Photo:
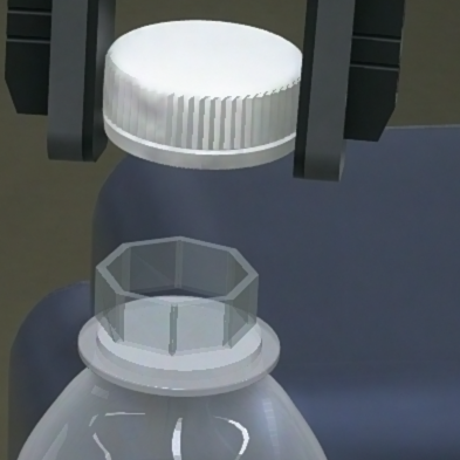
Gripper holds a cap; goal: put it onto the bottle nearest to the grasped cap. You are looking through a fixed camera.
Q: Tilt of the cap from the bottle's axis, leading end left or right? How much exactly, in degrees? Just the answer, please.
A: 1 degree left
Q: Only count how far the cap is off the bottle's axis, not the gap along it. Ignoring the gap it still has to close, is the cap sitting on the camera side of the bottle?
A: Yes
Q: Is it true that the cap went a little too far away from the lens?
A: No
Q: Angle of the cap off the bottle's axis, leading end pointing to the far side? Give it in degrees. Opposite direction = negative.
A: -1
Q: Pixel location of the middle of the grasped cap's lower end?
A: (203, 130)
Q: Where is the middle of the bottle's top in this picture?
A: (176, 271)
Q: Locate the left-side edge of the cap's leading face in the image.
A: (103, 125)
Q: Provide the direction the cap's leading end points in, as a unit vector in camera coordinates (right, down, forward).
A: [-0.05, 0.89, 0.45]
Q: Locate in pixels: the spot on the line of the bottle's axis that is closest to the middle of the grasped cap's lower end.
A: (182, 121)
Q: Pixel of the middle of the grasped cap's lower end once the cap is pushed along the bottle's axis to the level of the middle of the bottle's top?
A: (196, 280)
